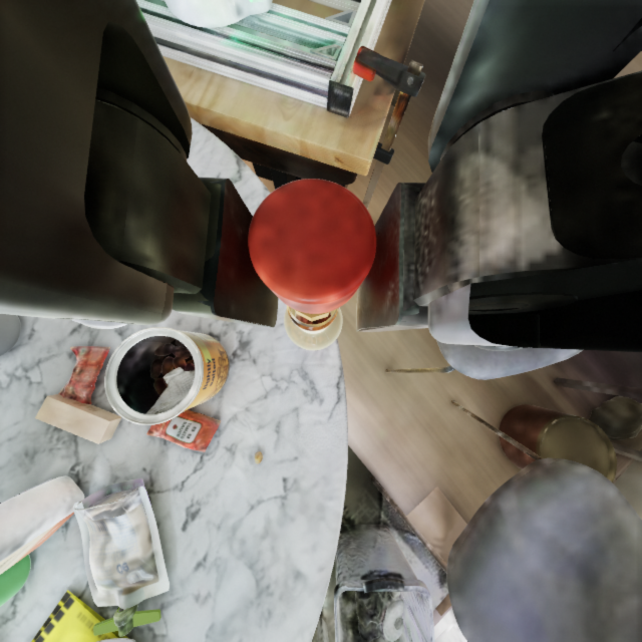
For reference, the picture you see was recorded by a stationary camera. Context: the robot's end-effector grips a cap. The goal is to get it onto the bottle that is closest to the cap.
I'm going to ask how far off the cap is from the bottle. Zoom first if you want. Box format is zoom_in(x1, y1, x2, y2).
zoom_in(240, 190, 390, 340)
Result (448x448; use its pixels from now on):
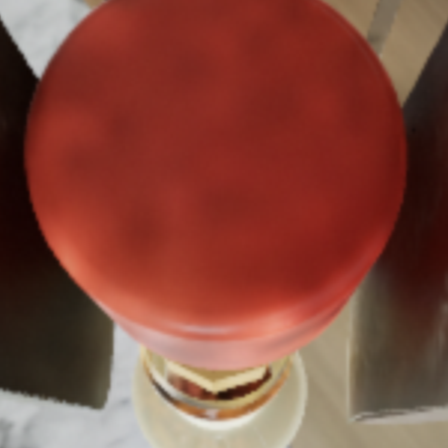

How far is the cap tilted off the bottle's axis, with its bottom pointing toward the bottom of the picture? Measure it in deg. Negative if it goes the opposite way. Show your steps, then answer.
Bottom at (223, 224)
10 mm back along its center line: (221, 166)
If it were straight, that would be at (222, 163)
The difference has a component of 3.4 px toward the bottom of the picture
At about 13.93 px/mm, that's 3.4 / 13.93 = 0.2 mm
Its rear end leans asin(0.2 / 10) = 1° that way, so its bottom points toward the top of the picture
Answer: -1

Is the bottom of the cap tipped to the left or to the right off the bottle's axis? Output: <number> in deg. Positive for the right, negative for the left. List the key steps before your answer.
Bottom at (223, 224)
10 mm back along its center line: (221, 166)
If it were straight, that would be at (222, 163)
The difference has a component of 1.4 px to the left
At about 14.85 px/mm, that's 1.4 / 14.85 = 0.1 mm
Its rear end leans asin(0.1 / 10) = 1° that way, so its bottom points to the right
Answer: 1

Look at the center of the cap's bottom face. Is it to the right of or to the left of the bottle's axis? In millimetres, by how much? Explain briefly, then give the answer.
Bottom at (223, 224), bottle at (218, 311)
Gap along the axis ≈ 32.9 mm
Pushed straight on, it lands at (224, 322)
Its miss has a component of 5.4 px to the right
Scale that way ≈ 7.31 px/mm
Offset = 5.4 / 7.31 = 0.7 mm
Answer: right, 0.7 mm
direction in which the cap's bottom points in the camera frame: [-0.02, 0.12, 0.99]
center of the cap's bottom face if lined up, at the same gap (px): (214, 205)
